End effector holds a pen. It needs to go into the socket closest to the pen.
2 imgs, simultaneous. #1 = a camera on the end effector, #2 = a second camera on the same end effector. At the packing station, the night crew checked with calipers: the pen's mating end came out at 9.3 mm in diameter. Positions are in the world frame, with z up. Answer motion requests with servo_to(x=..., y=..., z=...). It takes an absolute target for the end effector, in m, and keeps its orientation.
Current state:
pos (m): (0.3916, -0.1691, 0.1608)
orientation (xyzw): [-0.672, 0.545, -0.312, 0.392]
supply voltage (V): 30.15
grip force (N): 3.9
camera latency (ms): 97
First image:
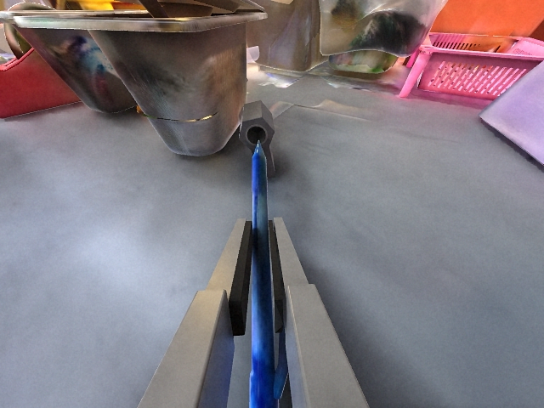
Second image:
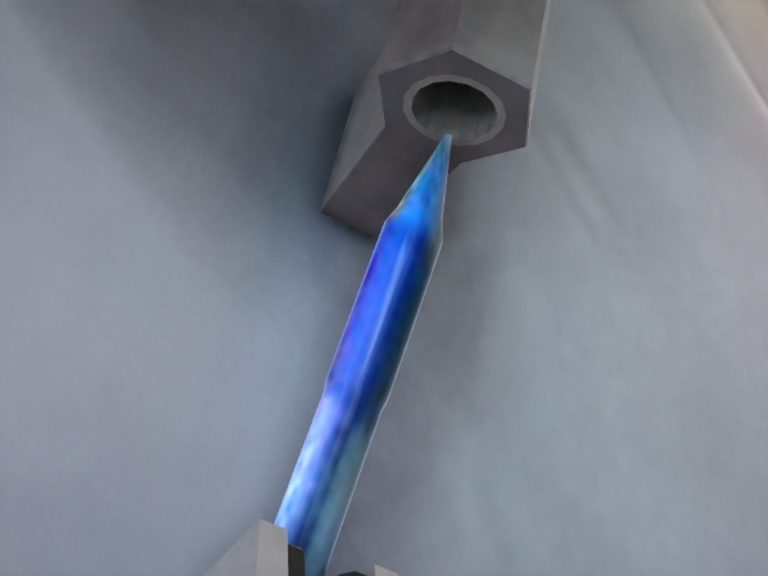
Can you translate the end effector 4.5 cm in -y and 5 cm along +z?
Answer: servo_to(x=0.3916, y=-0.2141, z=0.2108)
